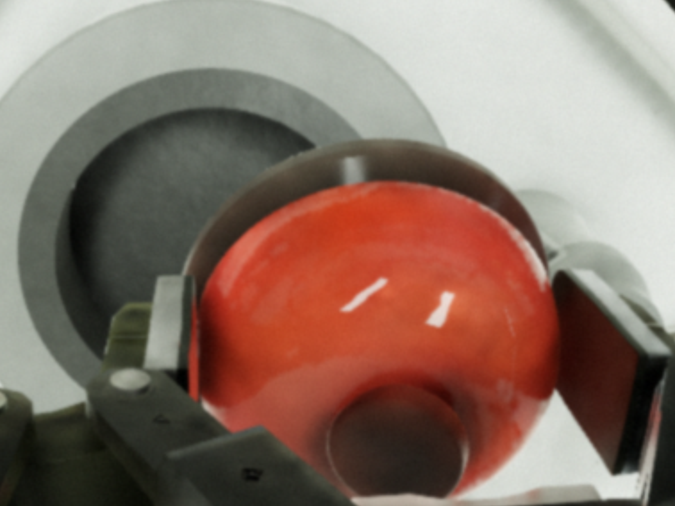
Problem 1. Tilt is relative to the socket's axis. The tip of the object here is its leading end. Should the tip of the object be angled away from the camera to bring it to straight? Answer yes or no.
yes
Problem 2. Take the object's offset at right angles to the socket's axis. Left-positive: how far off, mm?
-29.6 mm
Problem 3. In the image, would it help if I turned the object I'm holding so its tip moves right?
No
